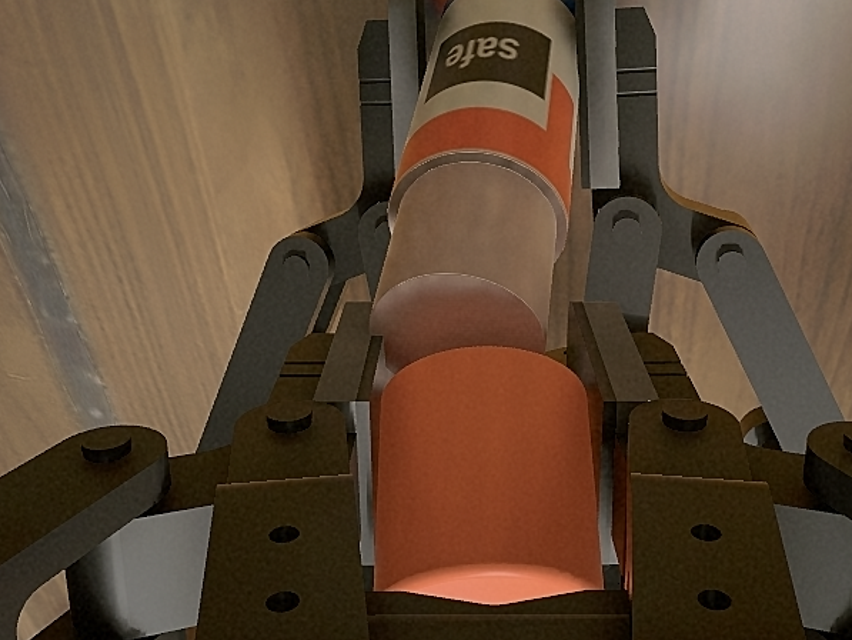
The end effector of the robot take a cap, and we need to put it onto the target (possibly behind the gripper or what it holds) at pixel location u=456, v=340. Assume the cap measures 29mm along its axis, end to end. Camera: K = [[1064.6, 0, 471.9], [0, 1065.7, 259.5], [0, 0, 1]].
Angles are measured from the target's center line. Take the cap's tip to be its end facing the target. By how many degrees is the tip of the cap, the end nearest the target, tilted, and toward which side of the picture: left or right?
8° to the left
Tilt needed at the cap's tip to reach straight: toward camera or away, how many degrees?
Away, 8°
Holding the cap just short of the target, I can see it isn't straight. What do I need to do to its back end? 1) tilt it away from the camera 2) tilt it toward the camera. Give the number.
2
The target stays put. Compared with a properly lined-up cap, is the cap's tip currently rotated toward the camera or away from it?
The tip is rotated 8° toward the camera.
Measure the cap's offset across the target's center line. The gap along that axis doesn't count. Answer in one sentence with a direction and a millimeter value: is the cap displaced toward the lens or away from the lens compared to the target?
It is displaced 4.4 mm away from the lens.
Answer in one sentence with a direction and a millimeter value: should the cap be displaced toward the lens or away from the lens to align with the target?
It should be displaced 4.4 mm toward the lens.
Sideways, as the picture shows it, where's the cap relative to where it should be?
Too far right
